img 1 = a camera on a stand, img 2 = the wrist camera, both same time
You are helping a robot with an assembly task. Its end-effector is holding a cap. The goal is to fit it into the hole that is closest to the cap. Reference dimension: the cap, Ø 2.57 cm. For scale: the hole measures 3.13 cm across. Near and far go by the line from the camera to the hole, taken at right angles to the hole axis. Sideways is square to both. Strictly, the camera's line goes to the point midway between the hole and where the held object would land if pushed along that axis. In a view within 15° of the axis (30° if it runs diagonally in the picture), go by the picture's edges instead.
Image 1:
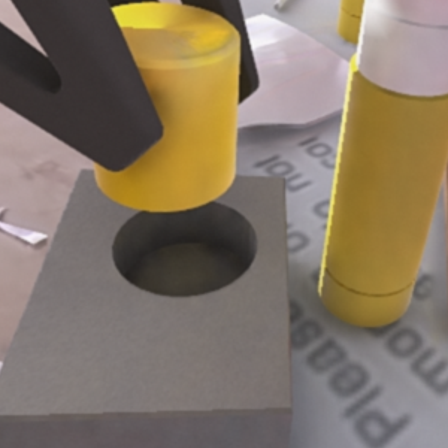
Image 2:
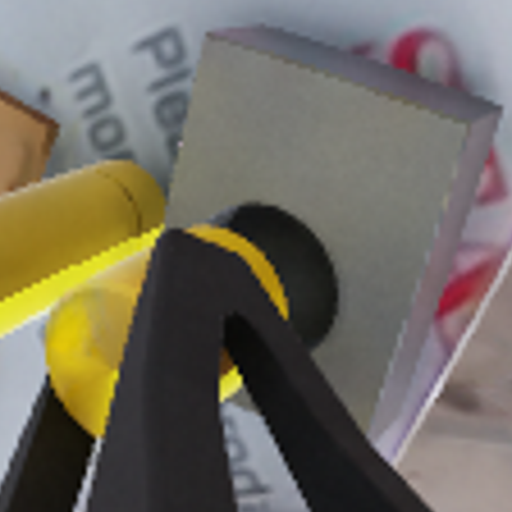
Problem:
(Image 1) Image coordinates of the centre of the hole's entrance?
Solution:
(186, 243)

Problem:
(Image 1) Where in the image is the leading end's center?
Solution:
(167, 169)

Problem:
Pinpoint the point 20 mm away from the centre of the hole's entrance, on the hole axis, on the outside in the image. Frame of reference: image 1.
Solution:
(185, 172)

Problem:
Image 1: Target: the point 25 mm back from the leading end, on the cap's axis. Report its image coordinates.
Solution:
(163, 50)

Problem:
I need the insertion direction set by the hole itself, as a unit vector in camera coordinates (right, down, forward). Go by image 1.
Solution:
[-0.14, 0.80, 0.58]

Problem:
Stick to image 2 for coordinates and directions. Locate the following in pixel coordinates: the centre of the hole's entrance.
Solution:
(259, 285)

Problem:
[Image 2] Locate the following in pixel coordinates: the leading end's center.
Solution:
(214, 303)

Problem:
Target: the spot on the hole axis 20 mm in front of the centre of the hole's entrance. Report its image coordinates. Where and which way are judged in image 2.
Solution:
(207, 318)

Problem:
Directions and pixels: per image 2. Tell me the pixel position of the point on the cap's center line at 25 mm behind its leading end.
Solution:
(129, 359)

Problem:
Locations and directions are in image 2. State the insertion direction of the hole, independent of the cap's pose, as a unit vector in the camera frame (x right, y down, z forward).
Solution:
[0.44, -0.35, 0.83]

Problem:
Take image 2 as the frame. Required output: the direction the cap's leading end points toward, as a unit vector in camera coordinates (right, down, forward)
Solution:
[0.45, -0.37, 0.81]

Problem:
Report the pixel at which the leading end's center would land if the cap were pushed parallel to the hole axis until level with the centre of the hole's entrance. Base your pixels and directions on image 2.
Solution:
(279, 262)

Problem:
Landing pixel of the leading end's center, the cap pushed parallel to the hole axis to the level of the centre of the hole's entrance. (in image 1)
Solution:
(171, 262)

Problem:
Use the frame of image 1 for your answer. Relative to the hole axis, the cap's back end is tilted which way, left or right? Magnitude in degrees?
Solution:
0 degrees

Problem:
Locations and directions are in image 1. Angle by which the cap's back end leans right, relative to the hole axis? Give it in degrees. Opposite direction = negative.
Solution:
0

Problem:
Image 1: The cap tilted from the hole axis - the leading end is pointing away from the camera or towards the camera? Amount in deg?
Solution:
Towards, 2 degrees

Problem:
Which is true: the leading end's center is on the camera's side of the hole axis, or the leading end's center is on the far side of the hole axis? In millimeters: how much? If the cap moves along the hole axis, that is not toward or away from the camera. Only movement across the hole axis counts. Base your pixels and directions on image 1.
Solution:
Camera's side, 5.4 mm

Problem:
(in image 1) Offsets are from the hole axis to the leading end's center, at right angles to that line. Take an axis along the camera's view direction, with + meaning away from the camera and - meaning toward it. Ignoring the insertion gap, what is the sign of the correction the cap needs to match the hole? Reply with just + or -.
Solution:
+

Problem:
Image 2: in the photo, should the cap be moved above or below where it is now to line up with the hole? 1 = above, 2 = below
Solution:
2

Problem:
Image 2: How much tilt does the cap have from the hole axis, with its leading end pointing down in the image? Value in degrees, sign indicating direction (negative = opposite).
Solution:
-1

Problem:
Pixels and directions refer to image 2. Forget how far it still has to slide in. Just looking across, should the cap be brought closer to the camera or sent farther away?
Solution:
farther away
